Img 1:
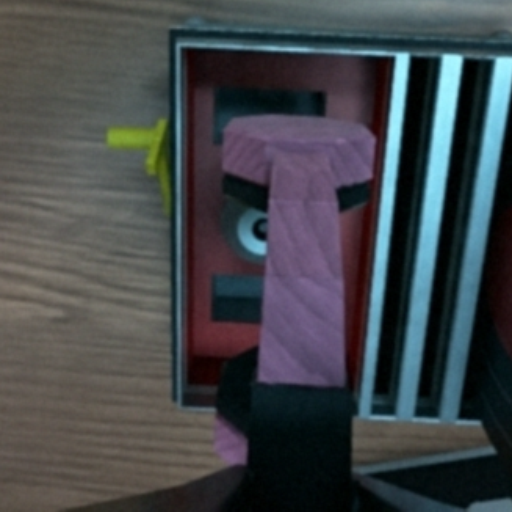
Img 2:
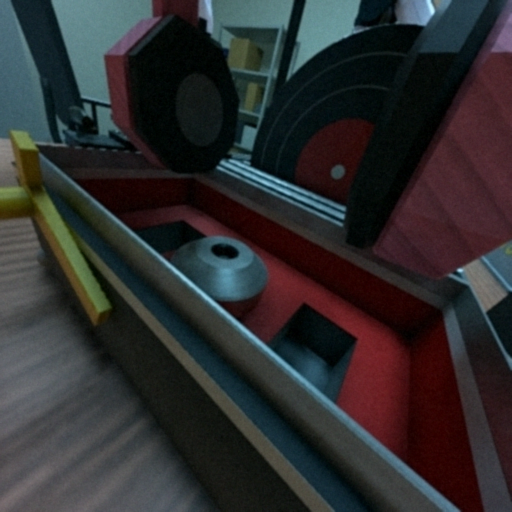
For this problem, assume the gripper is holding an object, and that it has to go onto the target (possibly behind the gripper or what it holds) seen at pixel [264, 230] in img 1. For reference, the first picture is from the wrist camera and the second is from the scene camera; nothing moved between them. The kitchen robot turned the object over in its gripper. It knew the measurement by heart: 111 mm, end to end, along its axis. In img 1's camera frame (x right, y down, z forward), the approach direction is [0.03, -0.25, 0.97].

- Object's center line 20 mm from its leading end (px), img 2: [271, 133]
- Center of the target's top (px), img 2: [225, 251]
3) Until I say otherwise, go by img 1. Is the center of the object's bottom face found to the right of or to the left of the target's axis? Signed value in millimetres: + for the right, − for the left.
10
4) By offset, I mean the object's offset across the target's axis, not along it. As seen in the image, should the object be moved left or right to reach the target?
Left
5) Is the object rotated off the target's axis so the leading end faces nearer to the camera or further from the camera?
Further
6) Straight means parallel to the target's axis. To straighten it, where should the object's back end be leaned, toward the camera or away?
It should be leaned away from the camera.
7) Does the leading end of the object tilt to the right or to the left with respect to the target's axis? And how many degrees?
0.6 deg right
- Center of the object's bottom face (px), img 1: [288, 260]
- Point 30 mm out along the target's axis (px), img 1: [262, 267]
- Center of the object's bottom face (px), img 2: [258, 197]
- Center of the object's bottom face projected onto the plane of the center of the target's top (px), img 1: [288, 235]
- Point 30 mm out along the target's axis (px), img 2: [242, 168]
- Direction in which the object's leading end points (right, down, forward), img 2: [-0.19, 0.85, 0.50]
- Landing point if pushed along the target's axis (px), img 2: [245, 246]
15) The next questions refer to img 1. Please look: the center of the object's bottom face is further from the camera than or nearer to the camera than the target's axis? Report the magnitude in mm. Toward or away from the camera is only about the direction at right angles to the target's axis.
2 mm further
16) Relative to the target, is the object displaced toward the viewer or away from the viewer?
Away from the viewer
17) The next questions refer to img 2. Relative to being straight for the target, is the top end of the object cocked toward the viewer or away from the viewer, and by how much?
Away from the viewer, 2.0°
